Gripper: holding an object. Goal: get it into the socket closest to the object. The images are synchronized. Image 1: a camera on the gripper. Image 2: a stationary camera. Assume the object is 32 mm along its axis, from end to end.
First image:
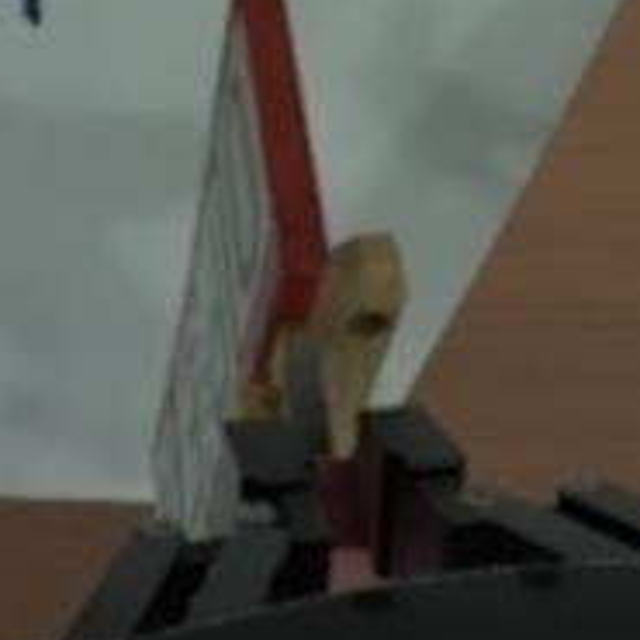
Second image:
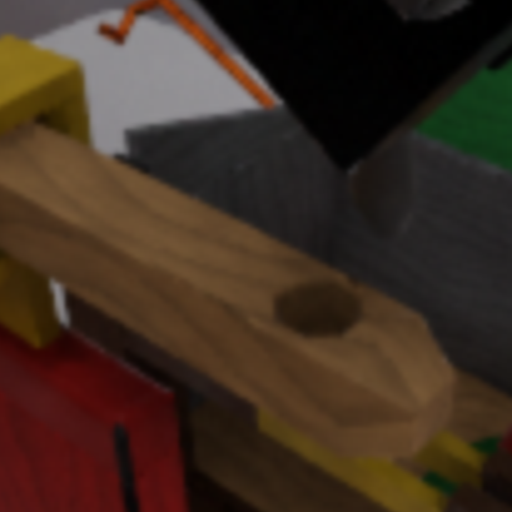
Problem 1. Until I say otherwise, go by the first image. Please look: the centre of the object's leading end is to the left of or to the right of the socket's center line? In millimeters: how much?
left, 9 mm

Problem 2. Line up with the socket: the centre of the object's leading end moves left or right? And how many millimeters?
right, 9 mm

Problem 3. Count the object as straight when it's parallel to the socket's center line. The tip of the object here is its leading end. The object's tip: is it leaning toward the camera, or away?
toward

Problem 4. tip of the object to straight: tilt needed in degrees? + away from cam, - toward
+9°

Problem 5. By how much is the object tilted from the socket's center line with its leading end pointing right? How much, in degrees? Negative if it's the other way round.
0

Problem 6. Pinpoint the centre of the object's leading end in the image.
(297, 337)

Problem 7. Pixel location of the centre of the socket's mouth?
(367, 324)

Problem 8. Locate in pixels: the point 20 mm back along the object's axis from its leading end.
(317, 480)

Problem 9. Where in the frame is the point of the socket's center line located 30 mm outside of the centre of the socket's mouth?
(400, 527)

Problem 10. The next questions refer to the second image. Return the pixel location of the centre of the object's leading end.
(390, 234)

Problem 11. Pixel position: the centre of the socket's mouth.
(318, 307)

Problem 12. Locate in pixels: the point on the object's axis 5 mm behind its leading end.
(383, 180)

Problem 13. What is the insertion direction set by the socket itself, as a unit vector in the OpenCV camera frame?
[0.03, 0.67, 0.74]

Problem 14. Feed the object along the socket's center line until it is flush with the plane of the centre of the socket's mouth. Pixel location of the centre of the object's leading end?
(389, 247)

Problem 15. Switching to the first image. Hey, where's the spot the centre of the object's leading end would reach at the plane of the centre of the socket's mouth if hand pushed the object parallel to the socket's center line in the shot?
(296, 329)
